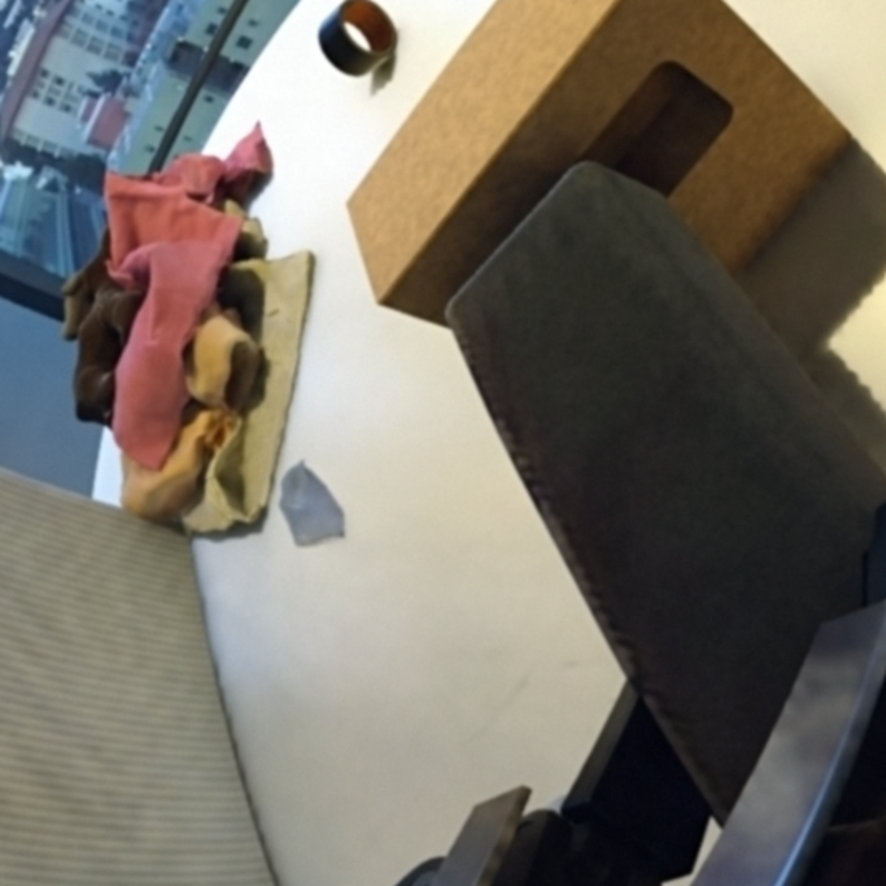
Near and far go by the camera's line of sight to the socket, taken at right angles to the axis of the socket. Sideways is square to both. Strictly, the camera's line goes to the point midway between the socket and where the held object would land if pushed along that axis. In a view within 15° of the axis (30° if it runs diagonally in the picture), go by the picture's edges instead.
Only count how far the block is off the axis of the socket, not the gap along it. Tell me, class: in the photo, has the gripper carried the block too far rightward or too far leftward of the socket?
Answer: It has carried it too far leftward.

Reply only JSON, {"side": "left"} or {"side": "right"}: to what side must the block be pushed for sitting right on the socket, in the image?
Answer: {"side": "right"}

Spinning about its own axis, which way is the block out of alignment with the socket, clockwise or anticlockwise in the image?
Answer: It's out anticlockwise.

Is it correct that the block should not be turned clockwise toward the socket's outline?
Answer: No

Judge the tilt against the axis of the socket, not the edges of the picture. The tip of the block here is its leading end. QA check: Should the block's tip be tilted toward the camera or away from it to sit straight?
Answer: The tip should be tilted 7° away from the camera.

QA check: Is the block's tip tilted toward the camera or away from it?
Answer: The tip is tilted 7° toward the camera.

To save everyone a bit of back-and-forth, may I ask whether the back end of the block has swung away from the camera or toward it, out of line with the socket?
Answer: Away
